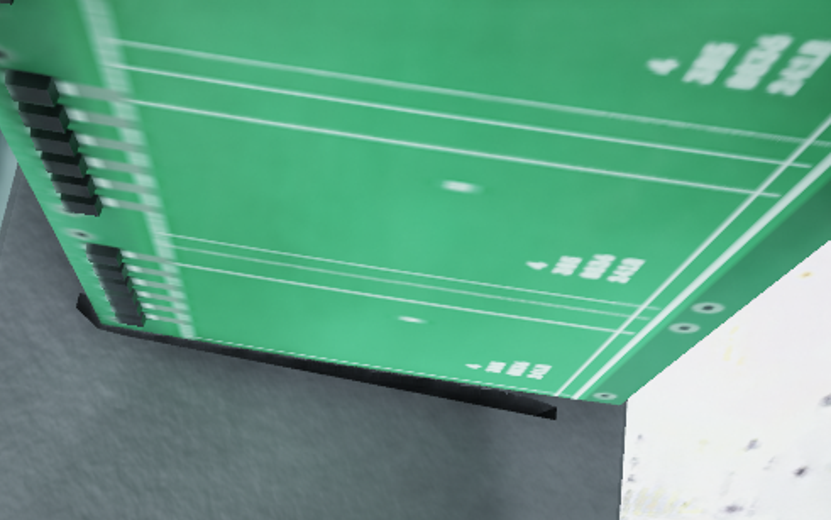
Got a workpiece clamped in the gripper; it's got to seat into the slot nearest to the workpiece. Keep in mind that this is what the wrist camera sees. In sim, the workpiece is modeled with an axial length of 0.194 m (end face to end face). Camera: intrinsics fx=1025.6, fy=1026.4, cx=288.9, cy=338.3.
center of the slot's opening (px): (329, 359)
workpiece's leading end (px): (358, 361)
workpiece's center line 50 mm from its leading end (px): (391, 227)
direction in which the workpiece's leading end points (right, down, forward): [-0.01, 0.31, 0.95]
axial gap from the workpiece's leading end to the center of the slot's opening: 11.1 mm
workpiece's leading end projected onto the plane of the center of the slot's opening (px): (336, 376)

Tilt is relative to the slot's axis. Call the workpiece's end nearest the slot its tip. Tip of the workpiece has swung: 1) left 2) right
2

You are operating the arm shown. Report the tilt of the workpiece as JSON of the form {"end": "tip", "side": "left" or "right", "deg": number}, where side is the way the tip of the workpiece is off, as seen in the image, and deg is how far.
{"end": "tip", "side": "right", "deg": 15}

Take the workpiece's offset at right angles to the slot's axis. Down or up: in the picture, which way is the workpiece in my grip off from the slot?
down

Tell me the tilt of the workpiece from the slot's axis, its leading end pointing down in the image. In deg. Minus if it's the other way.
+3

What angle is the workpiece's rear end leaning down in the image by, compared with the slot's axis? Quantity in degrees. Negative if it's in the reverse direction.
-3
